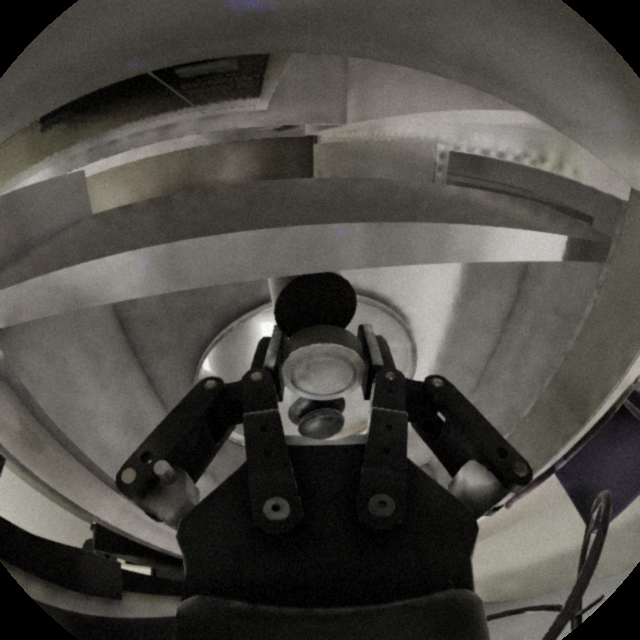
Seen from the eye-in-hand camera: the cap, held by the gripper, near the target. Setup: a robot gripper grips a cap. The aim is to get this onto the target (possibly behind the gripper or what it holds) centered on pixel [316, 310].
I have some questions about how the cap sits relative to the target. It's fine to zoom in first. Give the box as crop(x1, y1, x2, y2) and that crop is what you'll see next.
crop(220, 220, 410, 410)
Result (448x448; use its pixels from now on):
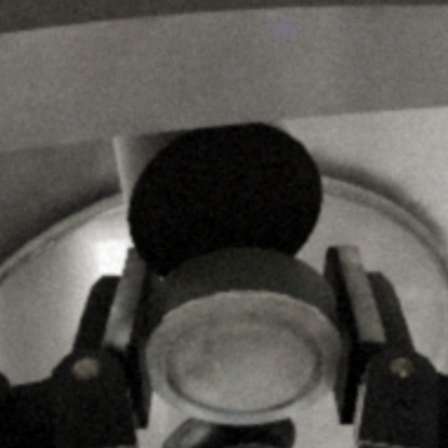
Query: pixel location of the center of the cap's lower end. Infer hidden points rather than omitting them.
(242, 320)
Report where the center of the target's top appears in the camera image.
(228, 212)
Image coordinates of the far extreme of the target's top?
(254, 283)
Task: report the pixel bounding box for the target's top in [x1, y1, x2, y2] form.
[126, 120, 322, 290]
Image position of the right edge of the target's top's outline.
(321, 176)
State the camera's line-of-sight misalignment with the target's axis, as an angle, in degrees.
35.3 deg
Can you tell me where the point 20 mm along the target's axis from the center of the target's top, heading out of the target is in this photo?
(253, 273)
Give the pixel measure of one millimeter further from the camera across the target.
4.1
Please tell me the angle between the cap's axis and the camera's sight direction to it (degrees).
46.5 deg
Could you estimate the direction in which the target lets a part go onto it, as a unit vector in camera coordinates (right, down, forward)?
[-0.23, -0.56, 0.79]
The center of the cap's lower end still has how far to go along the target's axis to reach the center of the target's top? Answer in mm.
8.5 mm
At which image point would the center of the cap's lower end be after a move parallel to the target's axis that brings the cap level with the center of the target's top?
(233, 295)
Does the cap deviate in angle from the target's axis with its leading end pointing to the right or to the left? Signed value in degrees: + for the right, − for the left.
13.0
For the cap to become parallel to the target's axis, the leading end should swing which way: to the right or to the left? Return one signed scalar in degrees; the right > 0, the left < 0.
-13.0
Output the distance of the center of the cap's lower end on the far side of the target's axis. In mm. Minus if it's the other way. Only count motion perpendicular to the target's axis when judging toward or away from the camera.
21.4
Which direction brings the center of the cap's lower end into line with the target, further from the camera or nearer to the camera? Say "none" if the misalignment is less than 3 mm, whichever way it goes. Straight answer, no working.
nearer
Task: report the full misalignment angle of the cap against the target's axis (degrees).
13.0 deg
